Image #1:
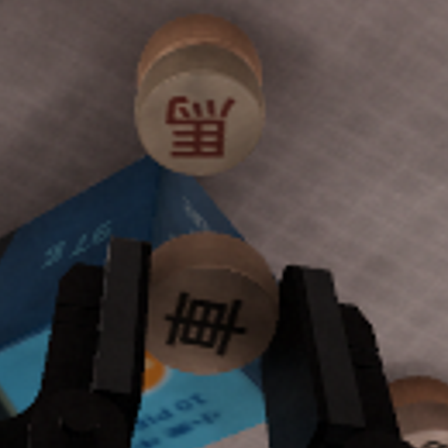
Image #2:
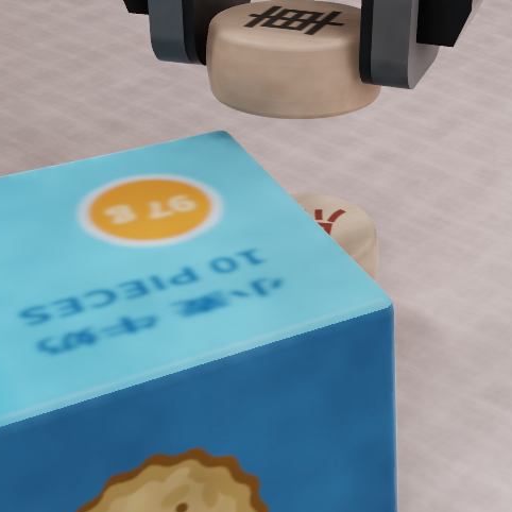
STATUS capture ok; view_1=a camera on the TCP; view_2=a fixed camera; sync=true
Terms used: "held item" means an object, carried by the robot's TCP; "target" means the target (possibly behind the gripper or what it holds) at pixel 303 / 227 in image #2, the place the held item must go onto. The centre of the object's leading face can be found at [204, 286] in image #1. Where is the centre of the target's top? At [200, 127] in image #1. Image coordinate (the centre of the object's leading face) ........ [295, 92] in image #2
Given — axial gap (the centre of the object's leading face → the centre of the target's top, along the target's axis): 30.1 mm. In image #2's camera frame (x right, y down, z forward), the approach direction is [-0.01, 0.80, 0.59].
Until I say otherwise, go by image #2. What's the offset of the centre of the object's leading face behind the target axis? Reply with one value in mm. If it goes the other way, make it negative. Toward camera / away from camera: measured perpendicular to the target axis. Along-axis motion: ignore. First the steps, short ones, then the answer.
Image #2: leading end at [295, 92], target at [303, 227]
Image #1: leading end at [204, 286], target at [200, 127]
Let g be the gap along the axis, d the offset away from image #2's camera, and s the offset to the right in image #2
s ≈ -1.3 mm
In image #2 it looks 19.2 mm out along the axis: 0.86 g + 0.52 d = 19.2
In image #1 it looks 27.8 mm out along the axis: 0.57 g - 0.82 d - 0.07 s = 27.8
Solving: g = 30.1 mm, d = -12.9 mm
Answer: -12.9
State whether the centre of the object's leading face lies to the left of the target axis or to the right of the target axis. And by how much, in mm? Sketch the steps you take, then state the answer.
Leading end at [295, 92], target at [303, 227]
Gap along the axis ≈ 30.1 mm
Pushed straight on, it lands at [295, 269]
Its miss has a component of 7.7 px to the left
Scale that way ≈ 6.15 px/mm
Offset = 7.7 / 6.15 = 1.3 mm
Answer: 1.3 mm left
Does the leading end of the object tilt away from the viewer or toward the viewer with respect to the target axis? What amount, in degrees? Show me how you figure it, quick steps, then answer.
Leading end at [295, 92]
10 mm back along its center line: [296, 23]
If it were straight, that would be at [295, 26]
The difference has a component of 3.2 px away from the viewer
At about 2.77 px/mm, that's 3.2 / 2.77 = 1.2 mm
Its back end leans asin(1.2 / 10) = 7° that way, so its leading end points toward the viewer
Answer: 7° toward
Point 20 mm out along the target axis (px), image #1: [202, 193]
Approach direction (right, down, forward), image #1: [0.02, -0.69, 0.72]
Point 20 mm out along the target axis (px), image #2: [304, 117]
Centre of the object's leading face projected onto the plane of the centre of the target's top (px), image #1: [201, 180]
